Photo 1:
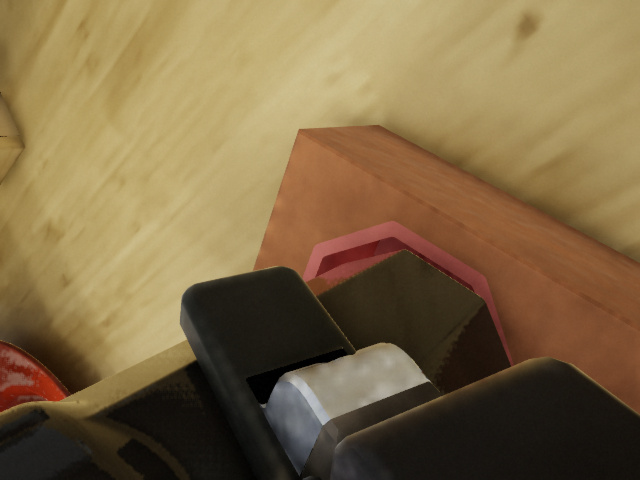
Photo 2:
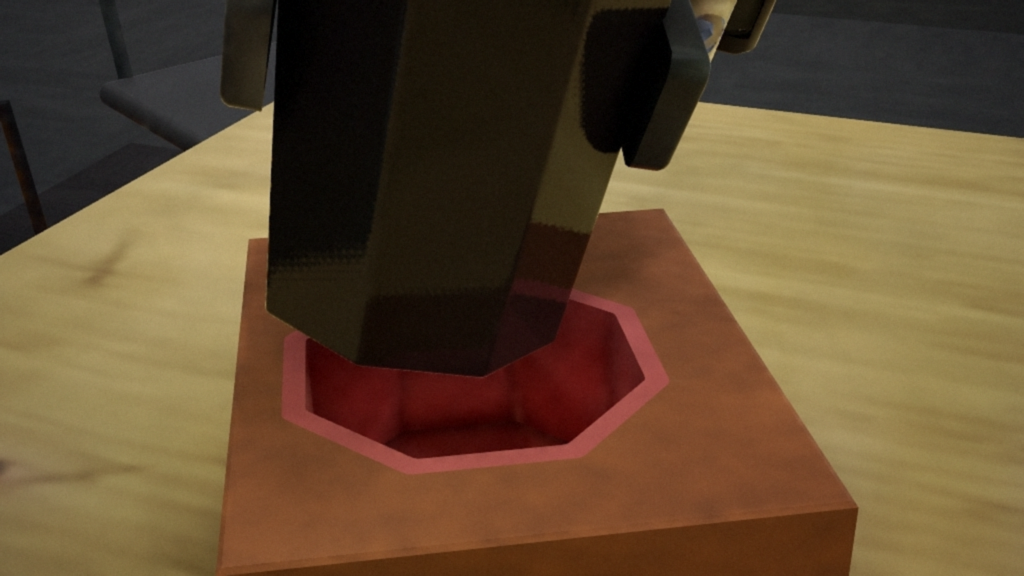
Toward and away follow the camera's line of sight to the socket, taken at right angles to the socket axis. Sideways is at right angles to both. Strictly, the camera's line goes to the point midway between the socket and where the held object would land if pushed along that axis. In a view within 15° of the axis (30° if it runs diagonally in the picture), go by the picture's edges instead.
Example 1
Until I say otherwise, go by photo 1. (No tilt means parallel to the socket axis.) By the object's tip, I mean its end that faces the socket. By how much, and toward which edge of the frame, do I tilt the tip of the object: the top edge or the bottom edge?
5° toward the bottom edge
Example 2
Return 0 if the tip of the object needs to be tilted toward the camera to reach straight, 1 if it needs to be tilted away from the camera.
1
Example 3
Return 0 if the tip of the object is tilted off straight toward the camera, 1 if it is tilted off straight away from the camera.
0
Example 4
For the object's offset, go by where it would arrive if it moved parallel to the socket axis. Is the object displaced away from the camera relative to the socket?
No
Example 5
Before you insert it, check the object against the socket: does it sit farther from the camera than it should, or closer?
Closer
